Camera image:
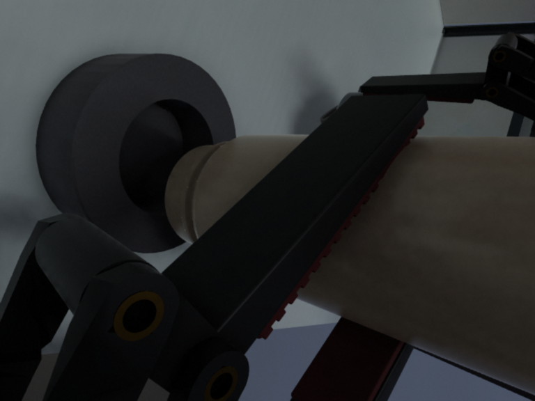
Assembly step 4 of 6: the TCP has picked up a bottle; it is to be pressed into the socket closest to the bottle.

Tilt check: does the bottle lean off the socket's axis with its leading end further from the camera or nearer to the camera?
further

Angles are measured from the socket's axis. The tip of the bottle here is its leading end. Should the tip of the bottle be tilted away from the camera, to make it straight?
No
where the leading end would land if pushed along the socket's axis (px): (186, 188)
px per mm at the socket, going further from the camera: 1.7

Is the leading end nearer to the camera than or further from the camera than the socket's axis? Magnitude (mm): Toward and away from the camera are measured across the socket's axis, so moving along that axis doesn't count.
further, 13 mm

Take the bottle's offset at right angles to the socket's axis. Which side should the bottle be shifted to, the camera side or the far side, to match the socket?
The camera side, 13 mm.
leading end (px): (209, 195)
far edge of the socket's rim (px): (211, 171)
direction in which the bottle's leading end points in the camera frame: [-0.73, -0.13, 0.68]

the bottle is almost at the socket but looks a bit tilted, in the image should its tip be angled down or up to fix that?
its tip should be angled up.

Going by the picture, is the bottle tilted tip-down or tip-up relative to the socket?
tip-down
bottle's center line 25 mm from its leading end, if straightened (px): (250, 208)
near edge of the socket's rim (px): (121, 143)
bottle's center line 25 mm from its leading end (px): (245, 203)
